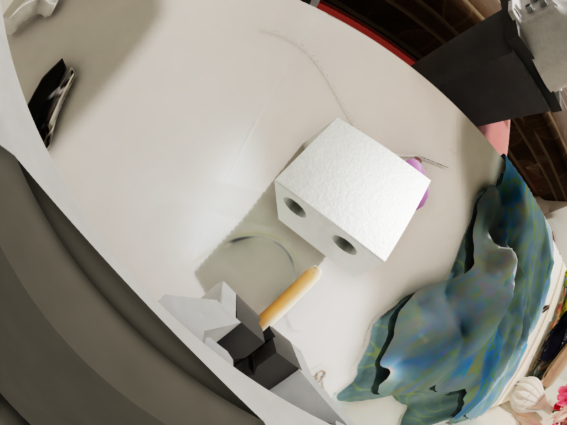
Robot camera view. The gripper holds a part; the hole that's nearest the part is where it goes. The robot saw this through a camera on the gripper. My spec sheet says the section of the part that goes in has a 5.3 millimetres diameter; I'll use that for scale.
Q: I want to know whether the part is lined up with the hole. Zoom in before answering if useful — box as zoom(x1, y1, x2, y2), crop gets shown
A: zoom(260, 150, 430, 320)
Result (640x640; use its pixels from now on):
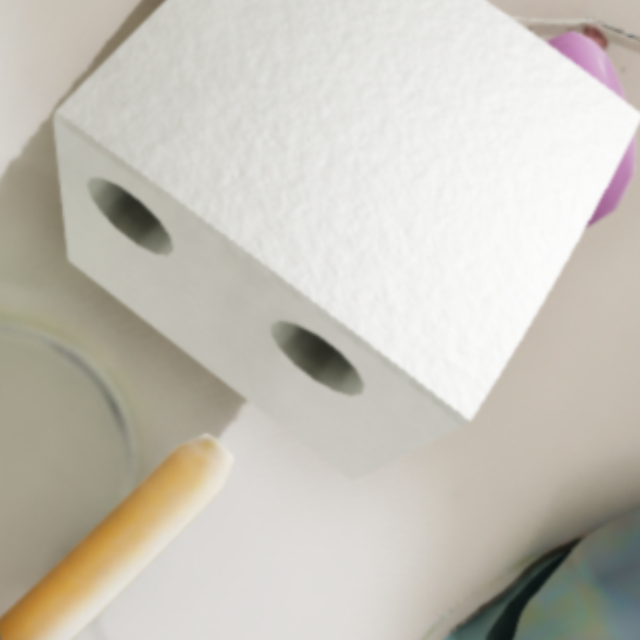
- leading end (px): (219, 447)
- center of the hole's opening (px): (316, 359)
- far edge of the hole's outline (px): (305, 373)
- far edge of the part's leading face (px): (216, 451)
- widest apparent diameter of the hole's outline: 114 px
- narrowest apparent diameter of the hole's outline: 38 px
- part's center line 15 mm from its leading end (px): (87, 580)
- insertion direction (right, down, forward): [0.64, -0.71, 0.28]
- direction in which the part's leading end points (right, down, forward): [0.71, -0.66, 0.26]
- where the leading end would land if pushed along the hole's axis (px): (303, 339)
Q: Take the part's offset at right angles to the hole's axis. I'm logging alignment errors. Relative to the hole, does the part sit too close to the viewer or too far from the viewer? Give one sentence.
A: It sits too close to the viewer.
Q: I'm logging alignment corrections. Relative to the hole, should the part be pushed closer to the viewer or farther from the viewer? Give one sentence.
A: It should be pushed farther from the viewer.
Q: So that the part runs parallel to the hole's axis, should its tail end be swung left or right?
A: right
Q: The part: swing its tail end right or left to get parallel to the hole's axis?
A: right
